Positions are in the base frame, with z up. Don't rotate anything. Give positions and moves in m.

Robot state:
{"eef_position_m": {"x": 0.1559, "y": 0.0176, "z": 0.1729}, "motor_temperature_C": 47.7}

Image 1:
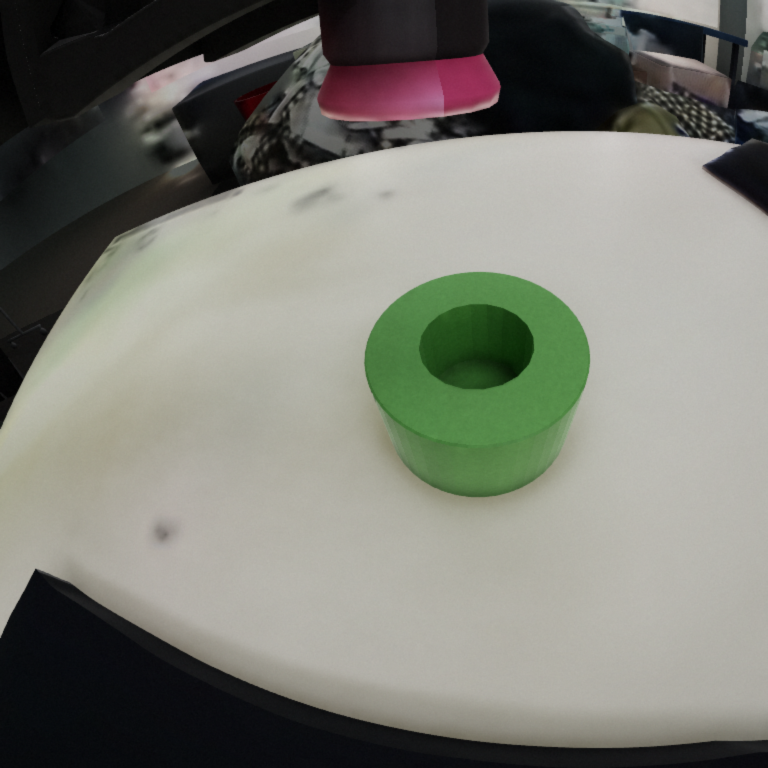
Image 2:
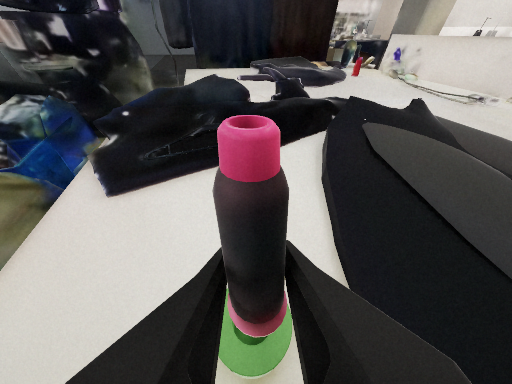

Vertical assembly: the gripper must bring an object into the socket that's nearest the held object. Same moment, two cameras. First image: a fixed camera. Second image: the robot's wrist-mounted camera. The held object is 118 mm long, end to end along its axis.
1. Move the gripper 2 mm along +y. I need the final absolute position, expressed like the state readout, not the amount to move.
{"x": 0.1559, "y": 0.0196, "z": 0.1729}
